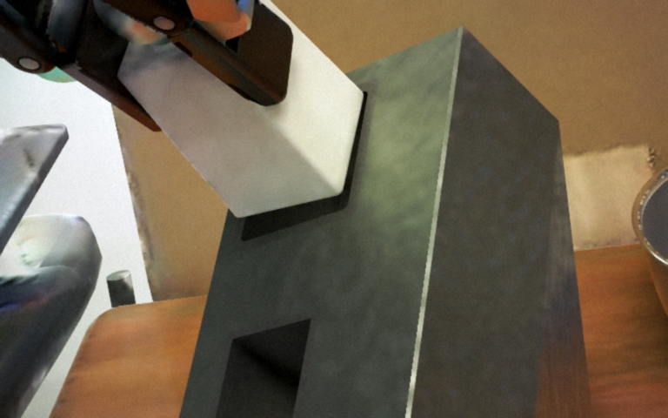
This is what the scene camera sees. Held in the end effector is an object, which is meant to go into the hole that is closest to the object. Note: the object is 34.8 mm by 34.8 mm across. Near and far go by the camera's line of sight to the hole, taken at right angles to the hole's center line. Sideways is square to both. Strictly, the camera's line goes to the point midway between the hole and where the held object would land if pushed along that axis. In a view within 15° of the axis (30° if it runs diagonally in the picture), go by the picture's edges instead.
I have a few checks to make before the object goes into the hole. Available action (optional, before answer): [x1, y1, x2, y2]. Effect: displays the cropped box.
[170, 20, 460, 310]
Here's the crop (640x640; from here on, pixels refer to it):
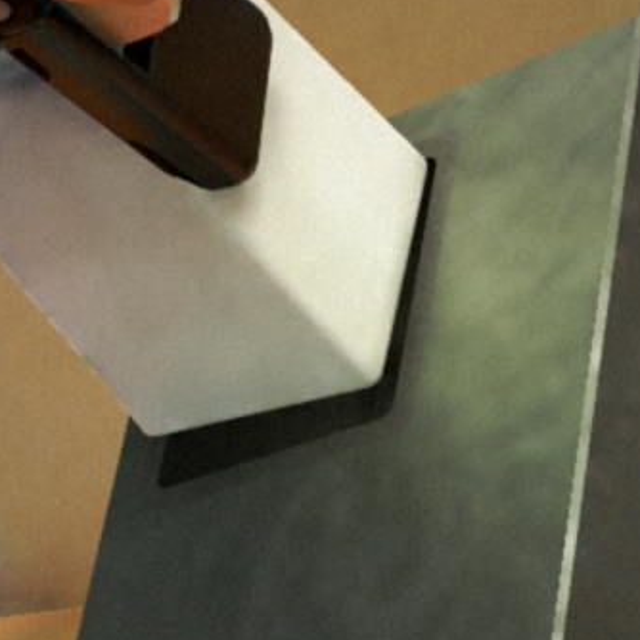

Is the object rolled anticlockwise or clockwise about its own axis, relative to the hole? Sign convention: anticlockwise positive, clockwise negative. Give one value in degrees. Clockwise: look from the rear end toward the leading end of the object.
0
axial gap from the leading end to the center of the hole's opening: 3.2 mm
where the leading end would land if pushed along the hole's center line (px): [306, 314]
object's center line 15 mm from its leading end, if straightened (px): [208, 235]
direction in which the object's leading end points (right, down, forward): [0.53, 0.56, 0.63]

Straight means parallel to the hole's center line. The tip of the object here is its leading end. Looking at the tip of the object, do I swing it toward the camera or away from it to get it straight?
Toward

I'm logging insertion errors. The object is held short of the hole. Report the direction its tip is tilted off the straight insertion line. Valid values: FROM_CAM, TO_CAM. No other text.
FROM_CAM

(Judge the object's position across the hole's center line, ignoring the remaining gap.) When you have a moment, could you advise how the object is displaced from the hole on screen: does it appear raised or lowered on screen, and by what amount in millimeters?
Raised, 1.7 mm

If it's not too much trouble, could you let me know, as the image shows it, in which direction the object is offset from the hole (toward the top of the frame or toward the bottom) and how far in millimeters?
Toward the top of the frame, 1.7 mm
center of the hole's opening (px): [296, 323]
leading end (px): [289, 301]

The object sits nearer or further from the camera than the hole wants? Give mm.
Nearer, 0.6 mm.

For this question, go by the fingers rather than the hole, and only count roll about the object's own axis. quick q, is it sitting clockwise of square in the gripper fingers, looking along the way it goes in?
no
